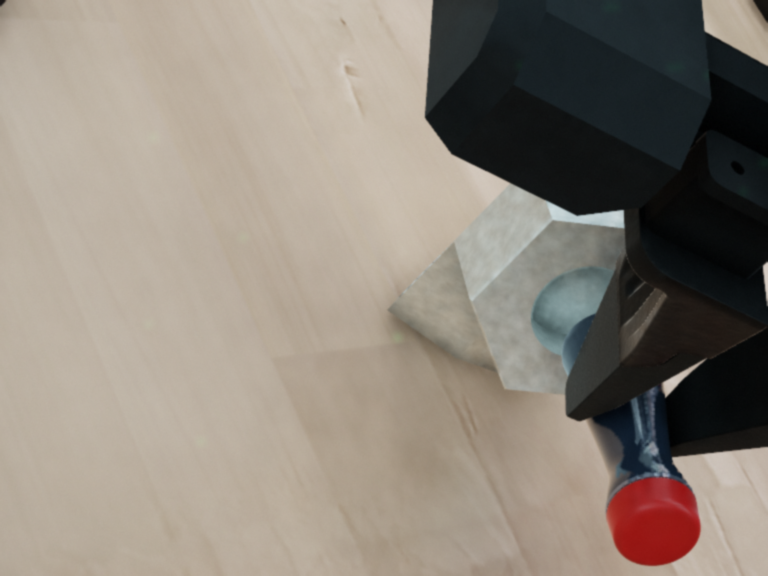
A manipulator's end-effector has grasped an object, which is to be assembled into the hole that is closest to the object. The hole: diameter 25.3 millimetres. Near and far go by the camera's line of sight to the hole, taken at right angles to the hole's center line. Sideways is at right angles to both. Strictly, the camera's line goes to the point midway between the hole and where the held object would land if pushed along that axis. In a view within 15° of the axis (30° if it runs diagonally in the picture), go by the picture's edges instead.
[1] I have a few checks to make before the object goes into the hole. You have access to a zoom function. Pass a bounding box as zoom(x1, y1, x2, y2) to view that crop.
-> zoom(318, 126, 768, 576)
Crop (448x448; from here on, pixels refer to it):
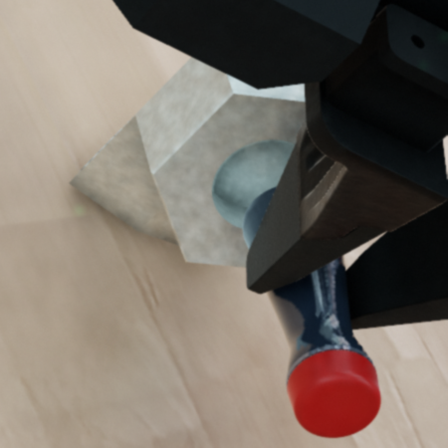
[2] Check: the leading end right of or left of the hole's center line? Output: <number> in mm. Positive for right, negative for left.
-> 2.4
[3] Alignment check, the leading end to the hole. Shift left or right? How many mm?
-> 2.4 mm left
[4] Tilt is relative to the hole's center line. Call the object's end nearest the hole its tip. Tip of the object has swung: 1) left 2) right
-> 2
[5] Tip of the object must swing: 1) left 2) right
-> 1
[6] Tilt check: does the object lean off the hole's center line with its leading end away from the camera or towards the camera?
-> Towards
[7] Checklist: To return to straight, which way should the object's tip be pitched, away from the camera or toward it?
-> The tip should be pitched 2° away from the camera.
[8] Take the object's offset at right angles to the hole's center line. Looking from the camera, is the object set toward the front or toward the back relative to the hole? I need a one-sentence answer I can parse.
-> It is set toward the back.
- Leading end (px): [289, 220]
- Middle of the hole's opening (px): [265, 186]
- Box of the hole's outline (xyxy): [212, 139, 318, 230]
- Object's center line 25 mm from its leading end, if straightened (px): [313, 284]
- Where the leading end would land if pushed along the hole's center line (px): [284, 206]
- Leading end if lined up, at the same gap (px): [270, 199]
